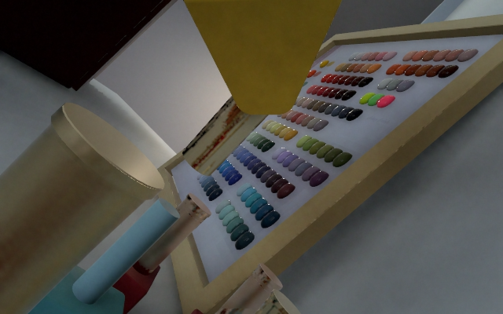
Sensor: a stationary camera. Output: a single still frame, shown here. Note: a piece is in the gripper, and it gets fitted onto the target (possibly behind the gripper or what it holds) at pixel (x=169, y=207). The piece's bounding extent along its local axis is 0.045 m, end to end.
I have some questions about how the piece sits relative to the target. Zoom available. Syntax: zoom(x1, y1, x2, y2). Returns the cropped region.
zoom(110, 40, 300, 230)
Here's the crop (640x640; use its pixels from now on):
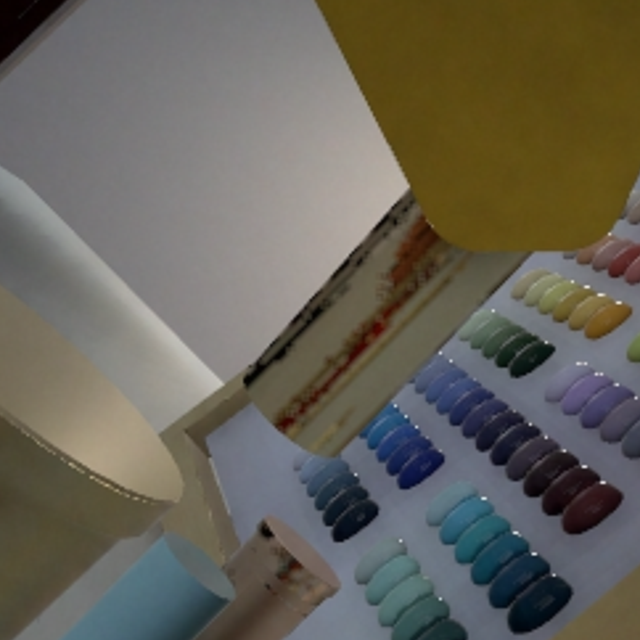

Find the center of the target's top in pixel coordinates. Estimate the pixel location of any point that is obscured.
[200, 565]

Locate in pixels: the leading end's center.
[292, 414]

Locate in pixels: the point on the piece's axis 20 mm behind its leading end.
[424, 271]

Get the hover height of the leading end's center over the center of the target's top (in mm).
16 mm

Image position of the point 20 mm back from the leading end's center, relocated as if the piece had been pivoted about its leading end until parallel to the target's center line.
[431, 276]

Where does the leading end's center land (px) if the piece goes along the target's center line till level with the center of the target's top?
[176, 529]

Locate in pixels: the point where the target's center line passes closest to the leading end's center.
[320, 445]

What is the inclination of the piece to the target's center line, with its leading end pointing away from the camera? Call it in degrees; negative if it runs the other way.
14

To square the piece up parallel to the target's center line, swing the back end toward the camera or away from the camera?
Away

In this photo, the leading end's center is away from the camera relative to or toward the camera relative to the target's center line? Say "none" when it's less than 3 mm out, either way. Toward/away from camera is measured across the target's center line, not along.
Away

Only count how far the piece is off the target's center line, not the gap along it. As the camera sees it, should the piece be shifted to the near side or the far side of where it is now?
the near side

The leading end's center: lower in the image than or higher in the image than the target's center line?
Higher

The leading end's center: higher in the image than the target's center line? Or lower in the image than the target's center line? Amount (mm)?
Higher, 4 mm
